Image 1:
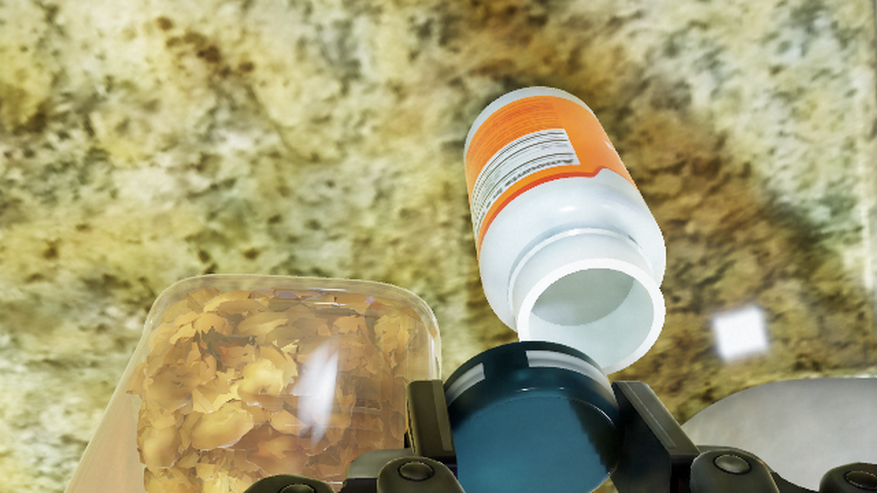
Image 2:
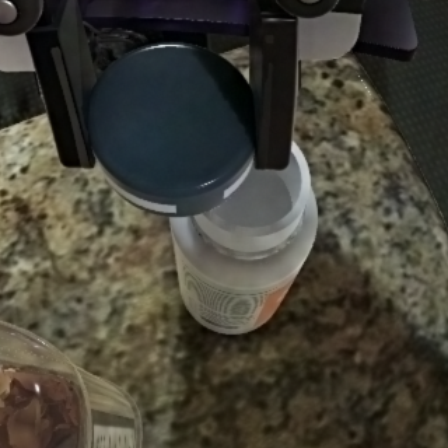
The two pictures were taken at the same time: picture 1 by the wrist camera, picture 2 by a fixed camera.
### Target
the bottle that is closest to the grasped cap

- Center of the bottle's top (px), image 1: (591, 321)
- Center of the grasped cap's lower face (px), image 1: (523, 406)
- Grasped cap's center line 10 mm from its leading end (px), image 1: (530, 441)
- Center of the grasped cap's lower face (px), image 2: (174, 140)
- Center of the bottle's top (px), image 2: (248, 175)
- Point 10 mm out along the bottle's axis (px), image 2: (251, 156)
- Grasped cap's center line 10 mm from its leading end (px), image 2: (172, 118)
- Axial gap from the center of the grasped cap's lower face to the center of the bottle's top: 25 mm
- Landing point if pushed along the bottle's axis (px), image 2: (181, 188)
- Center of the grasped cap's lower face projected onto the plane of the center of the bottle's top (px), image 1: (510, 336)
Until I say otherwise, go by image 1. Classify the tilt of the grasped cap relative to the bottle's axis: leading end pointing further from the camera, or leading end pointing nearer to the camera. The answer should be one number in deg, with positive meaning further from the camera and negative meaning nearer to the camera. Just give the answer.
-4
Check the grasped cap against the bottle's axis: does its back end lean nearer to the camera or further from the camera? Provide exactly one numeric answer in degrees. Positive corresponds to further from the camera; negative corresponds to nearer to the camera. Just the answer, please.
+4
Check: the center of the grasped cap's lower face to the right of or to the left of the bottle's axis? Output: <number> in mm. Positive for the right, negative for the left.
-20
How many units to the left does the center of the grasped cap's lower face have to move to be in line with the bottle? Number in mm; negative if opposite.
-20
